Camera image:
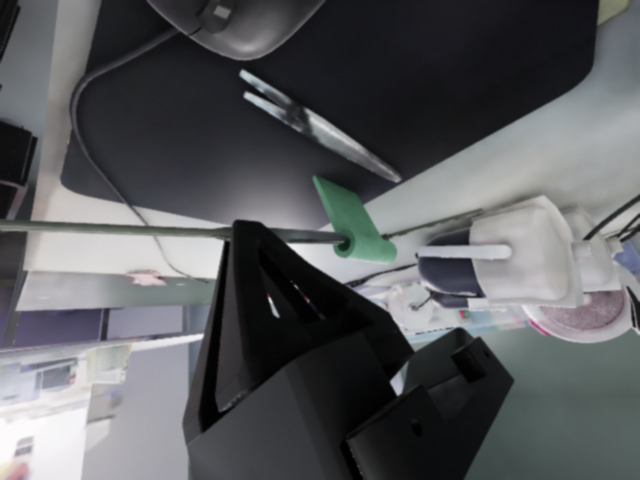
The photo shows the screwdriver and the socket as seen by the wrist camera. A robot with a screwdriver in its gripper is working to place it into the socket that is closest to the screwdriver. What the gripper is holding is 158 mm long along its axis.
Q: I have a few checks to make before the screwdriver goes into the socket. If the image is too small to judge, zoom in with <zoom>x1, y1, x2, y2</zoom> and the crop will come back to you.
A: <zoom>300, 200, 400, 300</zoom>
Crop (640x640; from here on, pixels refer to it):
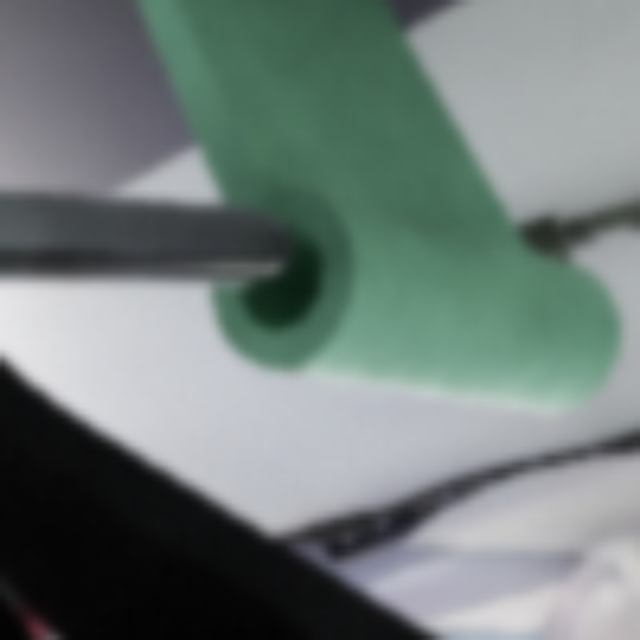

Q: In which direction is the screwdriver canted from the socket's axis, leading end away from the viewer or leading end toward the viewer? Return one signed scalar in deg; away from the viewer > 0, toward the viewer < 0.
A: 2

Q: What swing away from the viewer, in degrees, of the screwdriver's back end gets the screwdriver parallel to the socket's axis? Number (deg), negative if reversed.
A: 2

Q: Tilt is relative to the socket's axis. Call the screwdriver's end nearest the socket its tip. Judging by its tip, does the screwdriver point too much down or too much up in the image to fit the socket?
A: up

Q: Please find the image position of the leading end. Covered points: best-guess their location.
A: (273, 246)

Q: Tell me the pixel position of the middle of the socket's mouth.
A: (280, 277)

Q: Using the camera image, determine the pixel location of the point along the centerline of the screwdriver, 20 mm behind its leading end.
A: (148, 241)

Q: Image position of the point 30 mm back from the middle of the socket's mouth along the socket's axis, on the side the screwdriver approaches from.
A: (87, 236)

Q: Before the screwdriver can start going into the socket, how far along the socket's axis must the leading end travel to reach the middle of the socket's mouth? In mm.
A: 1.9 mm

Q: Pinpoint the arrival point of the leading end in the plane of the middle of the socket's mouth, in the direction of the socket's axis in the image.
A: (284, 249)
